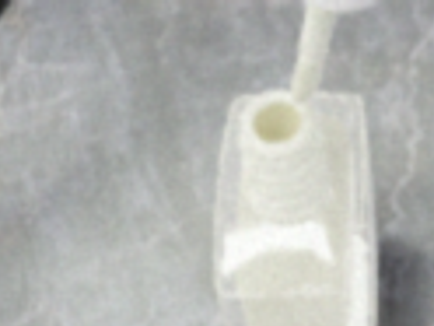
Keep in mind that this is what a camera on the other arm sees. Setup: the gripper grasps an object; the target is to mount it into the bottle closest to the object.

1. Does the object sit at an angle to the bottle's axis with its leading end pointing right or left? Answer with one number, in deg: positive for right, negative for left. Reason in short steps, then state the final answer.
Leading end at (301, 98)
10 mm back along its center line: (312, 50)
If it were straight, that would be at (291, 48)
The difference has a component of 20.7 px right
At about 7.7 px/mm, that's 20.7 / 7.7 = 2.7 mm
Its back end leans asin(2.7 / 10) = 16° that way, so its leading end points left
Answer: -16

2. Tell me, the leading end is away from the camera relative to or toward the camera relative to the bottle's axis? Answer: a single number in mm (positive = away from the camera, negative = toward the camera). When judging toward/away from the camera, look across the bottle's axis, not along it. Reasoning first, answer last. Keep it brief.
Leading end at (301, 98), bottle at (277, 121)
Gap along the axis ≈ 1.7 mm
Pushed straight in, it lands at (303, 107)
Its miss has a component of 8.5 px away from the camera
Scale that way ≈ 5.96 px/mm
Offset = 8.5 / 5.96 = 1.4 mm
Answer: 1.4

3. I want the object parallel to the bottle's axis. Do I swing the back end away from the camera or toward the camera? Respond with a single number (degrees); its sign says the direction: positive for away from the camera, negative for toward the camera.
5

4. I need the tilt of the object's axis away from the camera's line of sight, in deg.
38°
